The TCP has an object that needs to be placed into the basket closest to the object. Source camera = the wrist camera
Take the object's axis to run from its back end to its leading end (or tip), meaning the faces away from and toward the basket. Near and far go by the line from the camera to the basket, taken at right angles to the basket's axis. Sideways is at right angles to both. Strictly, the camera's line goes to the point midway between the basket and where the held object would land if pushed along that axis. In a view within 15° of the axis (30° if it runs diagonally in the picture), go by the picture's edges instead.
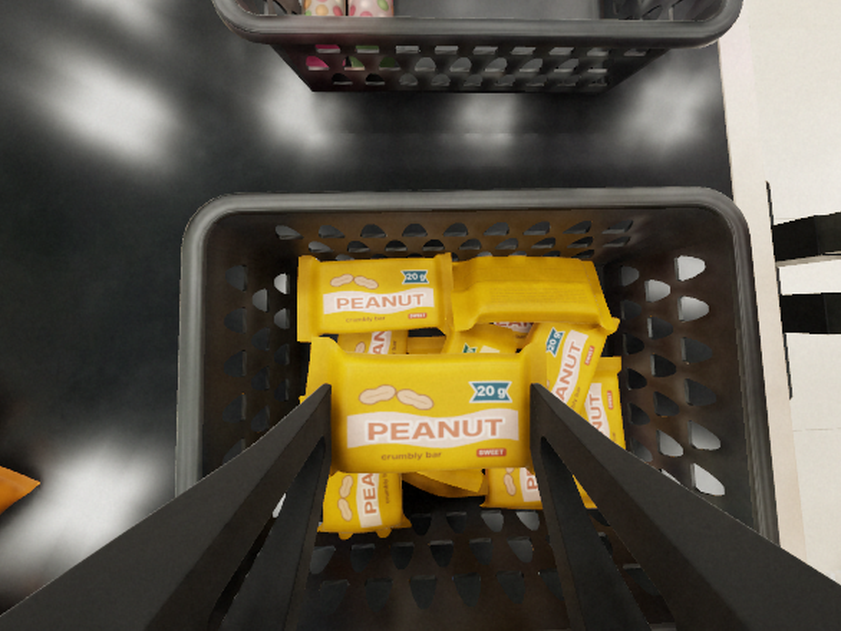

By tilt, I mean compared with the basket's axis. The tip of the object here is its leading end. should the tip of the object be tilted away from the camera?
yes
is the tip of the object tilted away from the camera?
no
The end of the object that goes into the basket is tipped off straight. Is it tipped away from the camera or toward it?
toward
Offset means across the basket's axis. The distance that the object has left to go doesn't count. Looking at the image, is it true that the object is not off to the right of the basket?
Yes
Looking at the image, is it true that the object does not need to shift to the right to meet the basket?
No
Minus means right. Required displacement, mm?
-13.5 mm
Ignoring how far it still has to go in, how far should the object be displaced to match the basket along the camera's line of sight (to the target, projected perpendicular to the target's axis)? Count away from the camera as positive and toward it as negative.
+11.8 mm
